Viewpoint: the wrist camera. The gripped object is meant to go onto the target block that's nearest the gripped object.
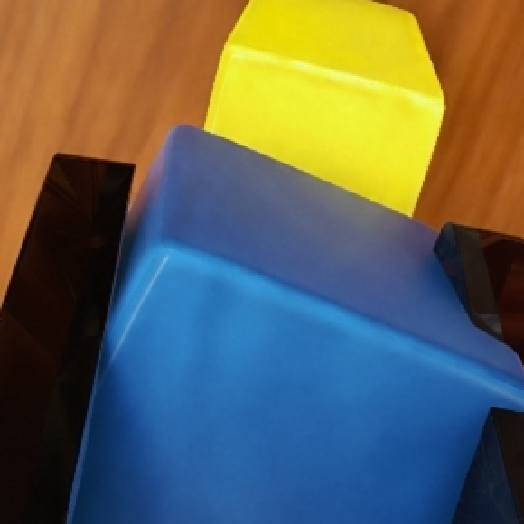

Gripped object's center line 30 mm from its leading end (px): (260, 485)
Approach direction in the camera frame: [0.12, -0.33, 0.94]
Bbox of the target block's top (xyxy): [174, 42, 452, 304]
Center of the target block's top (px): (307, 178)

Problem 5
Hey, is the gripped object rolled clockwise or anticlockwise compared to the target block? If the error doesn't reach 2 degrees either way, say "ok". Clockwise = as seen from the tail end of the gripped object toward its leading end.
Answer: Clockwise

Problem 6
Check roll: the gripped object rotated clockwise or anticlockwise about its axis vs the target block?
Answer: Clockwise

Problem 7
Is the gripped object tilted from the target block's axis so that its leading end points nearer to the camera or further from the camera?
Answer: Further

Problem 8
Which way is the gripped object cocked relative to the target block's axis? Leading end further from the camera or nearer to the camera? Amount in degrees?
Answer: Further, 2 degrees
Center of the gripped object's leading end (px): (247, 297)
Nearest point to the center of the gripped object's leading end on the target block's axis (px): (296, 273)
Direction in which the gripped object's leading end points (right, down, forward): [-0.01, -0.31, 0.95]

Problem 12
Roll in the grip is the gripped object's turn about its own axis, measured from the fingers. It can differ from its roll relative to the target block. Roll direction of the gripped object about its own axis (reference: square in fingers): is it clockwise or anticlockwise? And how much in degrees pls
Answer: Clockwise, 13 degrees
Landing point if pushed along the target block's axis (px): (269, 198)

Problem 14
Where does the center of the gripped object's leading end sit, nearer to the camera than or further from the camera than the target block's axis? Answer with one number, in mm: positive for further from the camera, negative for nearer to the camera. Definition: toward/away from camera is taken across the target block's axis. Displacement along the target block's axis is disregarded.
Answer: +4
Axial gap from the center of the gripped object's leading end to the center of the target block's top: 27 mm

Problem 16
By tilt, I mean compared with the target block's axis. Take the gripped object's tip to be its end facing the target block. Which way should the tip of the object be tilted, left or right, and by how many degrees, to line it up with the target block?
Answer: Right, 7 degrees

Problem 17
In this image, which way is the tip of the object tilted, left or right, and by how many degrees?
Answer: Left, 7 degrees
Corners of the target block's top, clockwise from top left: (222, 42), (452, 100), (385, 304), (174, 249)
